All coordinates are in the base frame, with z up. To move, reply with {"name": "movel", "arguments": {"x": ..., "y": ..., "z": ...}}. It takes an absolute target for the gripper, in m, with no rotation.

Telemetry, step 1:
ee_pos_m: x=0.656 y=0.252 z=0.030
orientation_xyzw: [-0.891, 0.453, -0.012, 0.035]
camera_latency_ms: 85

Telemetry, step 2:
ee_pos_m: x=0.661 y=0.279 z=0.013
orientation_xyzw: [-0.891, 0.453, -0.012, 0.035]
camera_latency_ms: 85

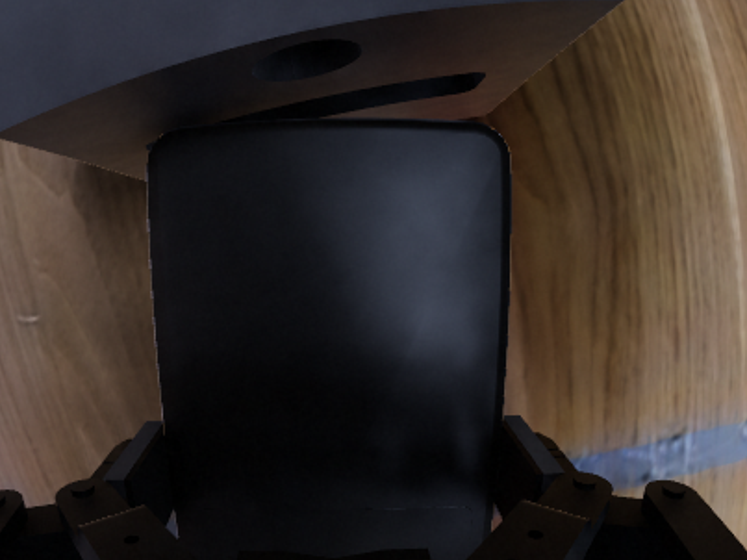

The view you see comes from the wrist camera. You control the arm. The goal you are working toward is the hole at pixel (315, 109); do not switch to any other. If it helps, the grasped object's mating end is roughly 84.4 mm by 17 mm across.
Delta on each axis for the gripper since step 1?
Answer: x=0.005 y=0.027 z=-0.017

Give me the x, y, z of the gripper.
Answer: x=0.661 y=0.279 z=0.013

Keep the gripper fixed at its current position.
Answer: {"name": "movel", "arguments": {"x": 0.661, "y": 0.279, "z": 0.013}}
